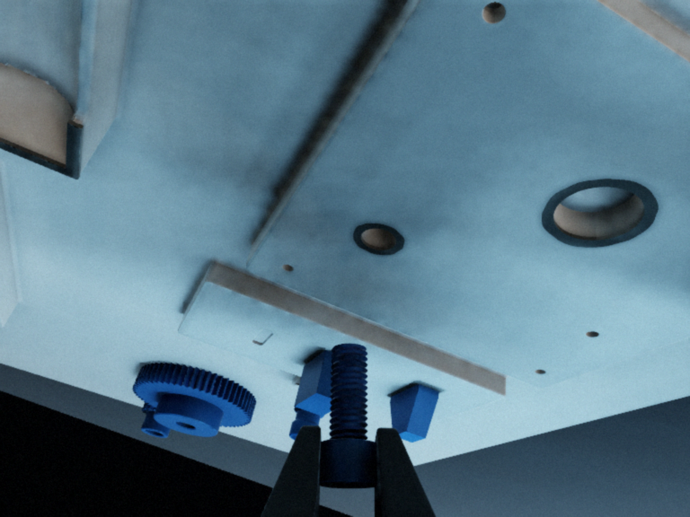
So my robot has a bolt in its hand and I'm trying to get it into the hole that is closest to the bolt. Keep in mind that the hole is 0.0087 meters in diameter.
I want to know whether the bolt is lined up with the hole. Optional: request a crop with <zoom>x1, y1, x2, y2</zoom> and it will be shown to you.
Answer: <zoom>190, 177, 530, 517</zoom>
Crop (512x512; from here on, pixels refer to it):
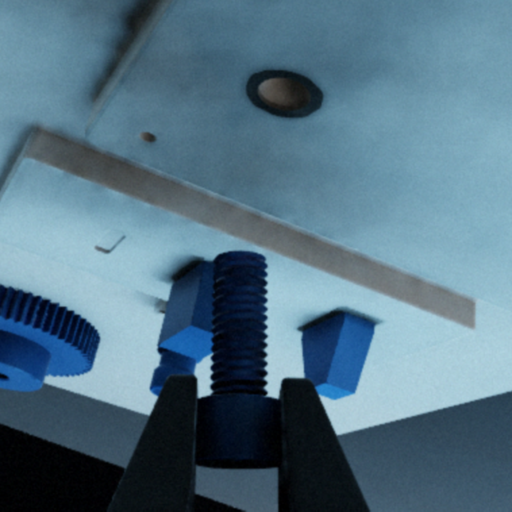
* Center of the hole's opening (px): [284, 94]
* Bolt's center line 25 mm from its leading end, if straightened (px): [205, 434]
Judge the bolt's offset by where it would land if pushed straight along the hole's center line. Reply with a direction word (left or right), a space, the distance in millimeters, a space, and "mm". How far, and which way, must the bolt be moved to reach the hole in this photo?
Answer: right 1.8 mm
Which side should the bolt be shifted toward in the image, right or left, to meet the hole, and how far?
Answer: Right, 1.8 mm
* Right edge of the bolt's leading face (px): [267, 260]
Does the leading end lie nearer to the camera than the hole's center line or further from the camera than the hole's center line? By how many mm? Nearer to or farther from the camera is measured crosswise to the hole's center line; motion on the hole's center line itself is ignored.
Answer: Further, 2.2 mm
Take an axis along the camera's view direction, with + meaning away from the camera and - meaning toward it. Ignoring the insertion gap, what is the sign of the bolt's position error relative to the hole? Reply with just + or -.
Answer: +
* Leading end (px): [240, 259]
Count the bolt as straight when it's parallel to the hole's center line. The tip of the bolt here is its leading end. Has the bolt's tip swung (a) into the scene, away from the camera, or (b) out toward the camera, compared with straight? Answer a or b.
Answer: b
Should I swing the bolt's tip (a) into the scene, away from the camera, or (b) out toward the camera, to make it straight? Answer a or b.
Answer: a
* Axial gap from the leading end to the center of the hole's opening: 29.2 mm
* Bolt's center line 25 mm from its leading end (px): [238, 441]
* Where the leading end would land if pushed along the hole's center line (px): [272, 100]
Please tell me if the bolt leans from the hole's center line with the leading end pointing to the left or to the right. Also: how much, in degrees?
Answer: Left, 10 deg
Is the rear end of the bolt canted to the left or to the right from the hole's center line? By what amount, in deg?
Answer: Right, 10 deg
